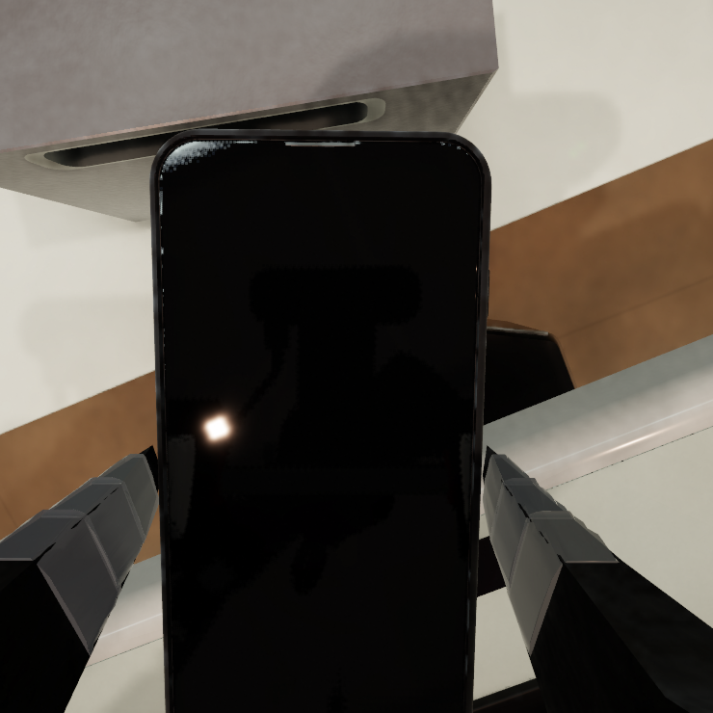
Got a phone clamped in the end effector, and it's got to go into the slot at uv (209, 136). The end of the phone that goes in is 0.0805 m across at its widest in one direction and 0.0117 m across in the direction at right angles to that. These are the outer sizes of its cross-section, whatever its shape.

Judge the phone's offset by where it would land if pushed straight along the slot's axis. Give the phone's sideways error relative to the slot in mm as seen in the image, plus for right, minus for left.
+27.2 mm
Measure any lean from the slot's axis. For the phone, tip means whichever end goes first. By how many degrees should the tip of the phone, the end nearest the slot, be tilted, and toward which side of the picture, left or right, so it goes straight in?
9.7° to the left
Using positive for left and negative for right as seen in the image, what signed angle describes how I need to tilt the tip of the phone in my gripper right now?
9.7°
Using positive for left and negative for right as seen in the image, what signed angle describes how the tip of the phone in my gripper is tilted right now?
-9.7°
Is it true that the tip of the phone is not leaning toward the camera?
Yes
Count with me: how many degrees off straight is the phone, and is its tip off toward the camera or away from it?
2.5 degrees, away from the camera.
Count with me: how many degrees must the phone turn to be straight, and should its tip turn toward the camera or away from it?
2.5 degrees, toward the camera.
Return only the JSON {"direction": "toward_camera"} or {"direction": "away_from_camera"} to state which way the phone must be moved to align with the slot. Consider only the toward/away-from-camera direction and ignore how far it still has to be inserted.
{"direction": "away_from_camera"}
